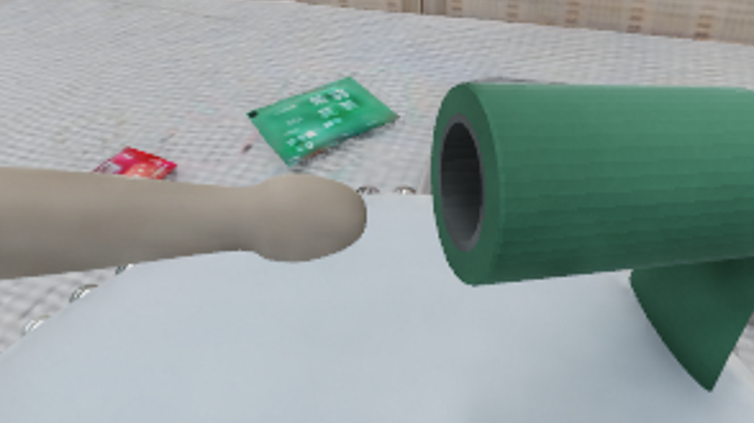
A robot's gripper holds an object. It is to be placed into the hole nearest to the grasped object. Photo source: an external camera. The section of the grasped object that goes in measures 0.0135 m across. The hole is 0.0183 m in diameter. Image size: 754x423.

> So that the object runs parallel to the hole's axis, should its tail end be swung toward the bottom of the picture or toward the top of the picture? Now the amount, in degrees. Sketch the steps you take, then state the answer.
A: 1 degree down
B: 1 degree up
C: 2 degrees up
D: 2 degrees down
Leading end at [366, 216]
30 mm back along its center line: [160, 219]
If it were straight, that would be at [158, 229]
The difference has a component of 9.2 px toward the top of the picture
At about 7.09 px/mm, that's 9.2 / 7.09 = 1.3 mm
Its tail end leans asin(1.3 / 30) = 2° that way, so its leading end points toward the bottom of the picture
=> D

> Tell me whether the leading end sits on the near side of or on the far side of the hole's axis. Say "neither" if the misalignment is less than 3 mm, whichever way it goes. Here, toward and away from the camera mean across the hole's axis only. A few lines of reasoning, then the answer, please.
Leading end at [366, 216], hole at [458, 181]
Gap along the axis ≈ 13.1 mm
Pushed straight in, it lands at [444, 211]
Its miss has a component of 16.1 px to the far side
Scale that way ≈ 2.01 px/mm
Offset = 16.1 / 2.01 = 8.0 mm
=> far side

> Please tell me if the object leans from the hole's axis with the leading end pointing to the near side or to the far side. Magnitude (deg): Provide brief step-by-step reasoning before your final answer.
If it were straight, the object would be seen about 81° from end-on
It's seen about 82° from end-on
Its tail end leans 82 - 81 = 1° to the far side, so its leading end points to the near side
=> near side, 1 degree
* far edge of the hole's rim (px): [440, 184]
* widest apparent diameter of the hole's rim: 121 px
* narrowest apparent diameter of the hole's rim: 41 px
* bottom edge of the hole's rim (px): [462, 243]
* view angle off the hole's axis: 70 degrees
